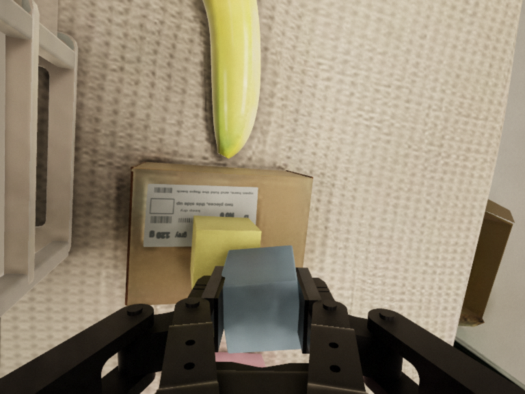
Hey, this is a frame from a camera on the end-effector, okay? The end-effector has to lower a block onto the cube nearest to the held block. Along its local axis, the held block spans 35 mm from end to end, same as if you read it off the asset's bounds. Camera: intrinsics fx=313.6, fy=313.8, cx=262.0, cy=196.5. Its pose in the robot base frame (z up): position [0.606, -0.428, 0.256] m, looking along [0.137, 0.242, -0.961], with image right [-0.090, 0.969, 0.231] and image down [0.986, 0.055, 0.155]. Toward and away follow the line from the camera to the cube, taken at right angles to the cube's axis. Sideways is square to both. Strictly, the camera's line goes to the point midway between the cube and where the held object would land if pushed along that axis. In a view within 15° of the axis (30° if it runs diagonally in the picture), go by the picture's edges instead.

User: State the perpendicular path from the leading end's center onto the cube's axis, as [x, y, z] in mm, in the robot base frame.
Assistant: [-5.5, -19.0, 0.0]
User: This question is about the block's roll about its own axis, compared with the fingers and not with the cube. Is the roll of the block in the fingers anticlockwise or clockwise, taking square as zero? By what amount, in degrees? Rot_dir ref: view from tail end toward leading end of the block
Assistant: Anticlockwise, 7 degrees
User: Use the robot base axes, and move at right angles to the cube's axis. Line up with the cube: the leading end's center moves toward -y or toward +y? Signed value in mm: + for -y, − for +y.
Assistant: +19
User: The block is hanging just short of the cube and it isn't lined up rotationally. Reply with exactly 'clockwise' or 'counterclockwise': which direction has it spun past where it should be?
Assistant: counterclockwise
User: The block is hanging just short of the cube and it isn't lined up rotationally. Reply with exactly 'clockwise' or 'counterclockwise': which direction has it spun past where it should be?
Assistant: counterclockwise
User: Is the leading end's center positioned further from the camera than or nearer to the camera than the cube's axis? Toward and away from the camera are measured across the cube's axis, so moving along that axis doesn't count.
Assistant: Further
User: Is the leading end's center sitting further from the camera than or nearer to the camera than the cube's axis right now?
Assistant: Further
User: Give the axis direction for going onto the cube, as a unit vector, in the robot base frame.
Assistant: [0.00, 0.00, -1.00]
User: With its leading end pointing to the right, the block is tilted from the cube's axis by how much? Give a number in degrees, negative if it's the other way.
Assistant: +17
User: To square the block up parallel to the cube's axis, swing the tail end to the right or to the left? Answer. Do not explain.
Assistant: Right
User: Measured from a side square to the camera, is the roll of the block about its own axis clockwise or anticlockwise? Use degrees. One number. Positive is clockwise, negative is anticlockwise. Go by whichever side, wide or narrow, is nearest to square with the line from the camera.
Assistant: -8
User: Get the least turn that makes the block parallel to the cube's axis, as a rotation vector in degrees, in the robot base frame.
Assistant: [-14, -9, 0]
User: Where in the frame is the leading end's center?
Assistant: [263, 276]
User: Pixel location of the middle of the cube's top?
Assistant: [227, 261]
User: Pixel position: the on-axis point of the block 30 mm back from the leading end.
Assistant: [261, 311]
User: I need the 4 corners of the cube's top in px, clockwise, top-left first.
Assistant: [195, 229], [262, 230], [256, 292], [191, 293]
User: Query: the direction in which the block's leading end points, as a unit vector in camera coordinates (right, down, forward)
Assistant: [0.03, -0.28, 0.96]
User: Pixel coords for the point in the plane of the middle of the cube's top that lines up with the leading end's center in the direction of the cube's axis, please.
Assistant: [260, 271]
